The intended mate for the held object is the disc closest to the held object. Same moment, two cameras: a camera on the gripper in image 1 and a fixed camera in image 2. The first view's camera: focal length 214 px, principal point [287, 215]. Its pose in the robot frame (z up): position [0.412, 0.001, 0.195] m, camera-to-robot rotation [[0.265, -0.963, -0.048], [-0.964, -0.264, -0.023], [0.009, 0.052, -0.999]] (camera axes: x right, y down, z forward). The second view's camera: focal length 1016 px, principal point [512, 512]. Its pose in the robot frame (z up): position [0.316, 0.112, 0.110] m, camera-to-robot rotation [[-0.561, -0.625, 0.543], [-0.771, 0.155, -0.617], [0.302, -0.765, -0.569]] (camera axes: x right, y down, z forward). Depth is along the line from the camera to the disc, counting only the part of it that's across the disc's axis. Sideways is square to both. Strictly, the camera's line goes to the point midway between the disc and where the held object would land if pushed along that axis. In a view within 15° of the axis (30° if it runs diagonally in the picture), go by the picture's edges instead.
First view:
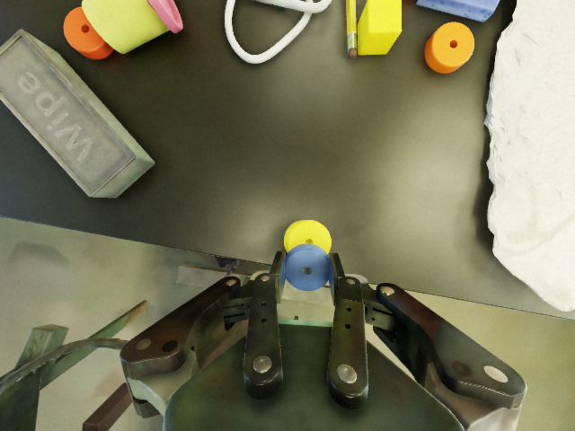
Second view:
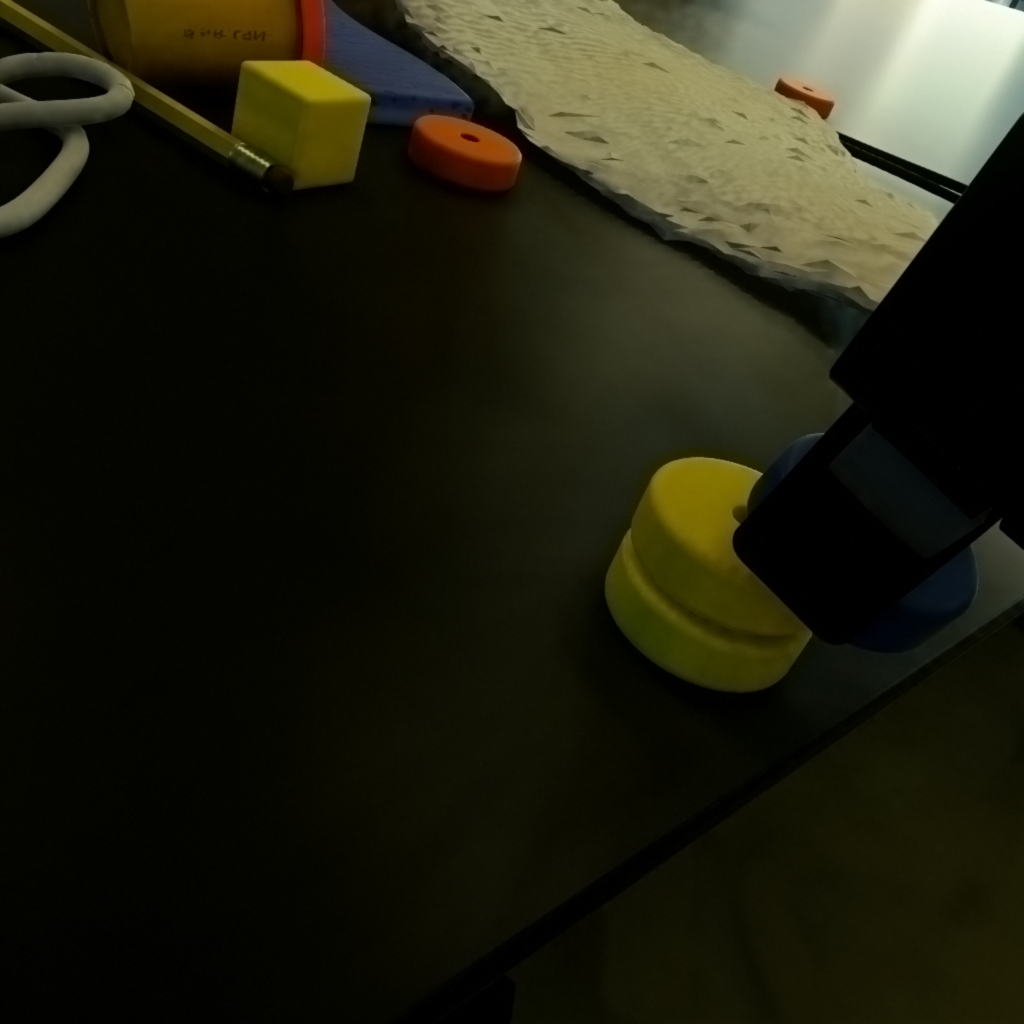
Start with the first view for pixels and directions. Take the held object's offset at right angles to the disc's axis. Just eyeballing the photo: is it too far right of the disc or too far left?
It's too far left.
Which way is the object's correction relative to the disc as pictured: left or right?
Right
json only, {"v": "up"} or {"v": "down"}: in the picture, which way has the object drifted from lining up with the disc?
{"v": "down"}
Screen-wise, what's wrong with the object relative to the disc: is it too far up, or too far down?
It's too far down on the screen.
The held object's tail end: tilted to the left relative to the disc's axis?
Yes
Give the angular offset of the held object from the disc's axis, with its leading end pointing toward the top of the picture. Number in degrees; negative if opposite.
12
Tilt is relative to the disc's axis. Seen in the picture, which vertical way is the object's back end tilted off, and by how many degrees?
Down, 12°
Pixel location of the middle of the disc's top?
[309, 242]
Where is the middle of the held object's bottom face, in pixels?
[307, 263]
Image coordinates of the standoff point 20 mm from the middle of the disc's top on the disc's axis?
[312, 247]
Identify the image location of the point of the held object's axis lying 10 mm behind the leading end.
[307, 270]
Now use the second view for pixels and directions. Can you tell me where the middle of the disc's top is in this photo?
[750, 518]
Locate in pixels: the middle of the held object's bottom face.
[840, 558]
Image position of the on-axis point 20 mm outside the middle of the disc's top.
[805, 422]
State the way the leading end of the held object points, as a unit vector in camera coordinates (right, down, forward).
[-0.39, 0.60, 0.70]
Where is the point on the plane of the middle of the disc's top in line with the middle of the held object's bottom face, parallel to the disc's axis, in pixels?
[827, 578]
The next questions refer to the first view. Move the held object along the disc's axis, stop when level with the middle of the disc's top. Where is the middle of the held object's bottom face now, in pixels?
[306, 262]
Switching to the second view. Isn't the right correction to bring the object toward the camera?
No
